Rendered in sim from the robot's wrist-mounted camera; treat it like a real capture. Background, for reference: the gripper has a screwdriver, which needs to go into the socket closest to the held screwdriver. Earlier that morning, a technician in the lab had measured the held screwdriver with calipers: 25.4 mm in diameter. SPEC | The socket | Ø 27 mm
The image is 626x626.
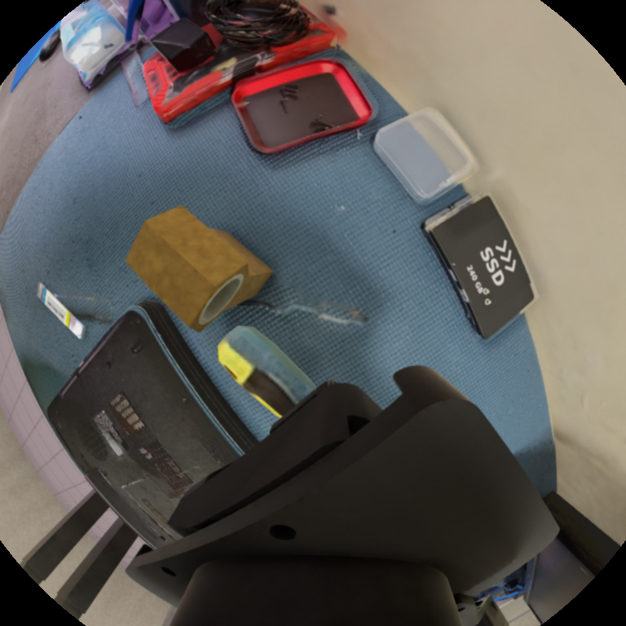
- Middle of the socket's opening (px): [221, 299]
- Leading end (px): [226, 334]
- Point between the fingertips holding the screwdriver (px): [327, 416]
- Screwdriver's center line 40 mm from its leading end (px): [289, 394]
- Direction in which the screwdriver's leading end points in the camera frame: [-0.72, -0.69, -0.04]
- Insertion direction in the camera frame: [-0.76, -0.65, -0.04]
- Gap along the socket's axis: 14.1 mm
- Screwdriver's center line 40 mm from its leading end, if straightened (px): [292, 390]
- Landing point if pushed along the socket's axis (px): [204, 315]
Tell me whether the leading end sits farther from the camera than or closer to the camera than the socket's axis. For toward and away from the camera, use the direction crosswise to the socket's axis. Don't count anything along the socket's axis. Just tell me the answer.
Closer
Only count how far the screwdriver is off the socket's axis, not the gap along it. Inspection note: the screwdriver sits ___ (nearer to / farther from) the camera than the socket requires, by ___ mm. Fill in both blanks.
Nearer to, 5.2 mm
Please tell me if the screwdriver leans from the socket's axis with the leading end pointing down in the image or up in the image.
Up
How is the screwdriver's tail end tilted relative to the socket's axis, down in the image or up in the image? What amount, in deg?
Down, 4°
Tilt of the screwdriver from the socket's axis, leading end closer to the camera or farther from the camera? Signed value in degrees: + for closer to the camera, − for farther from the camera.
+1
